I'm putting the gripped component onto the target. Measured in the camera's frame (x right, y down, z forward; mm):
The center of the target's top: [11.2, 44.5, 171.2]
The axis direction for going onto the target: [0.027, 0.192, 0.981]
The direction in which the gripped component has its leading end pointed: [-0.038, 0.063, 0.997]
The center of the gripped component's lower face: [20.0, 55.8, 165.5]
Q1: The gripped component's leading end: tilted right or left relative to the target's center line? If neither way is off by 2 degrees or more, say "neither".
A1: Left

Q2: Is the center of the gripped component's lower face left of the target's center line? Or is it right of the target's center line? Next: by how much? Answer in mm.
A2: 8.9 mm right

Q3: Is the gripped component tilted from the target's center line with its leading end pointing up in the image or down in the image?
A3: Up

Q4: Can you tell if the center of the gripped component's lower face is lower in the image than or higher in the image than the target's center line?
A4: Lower
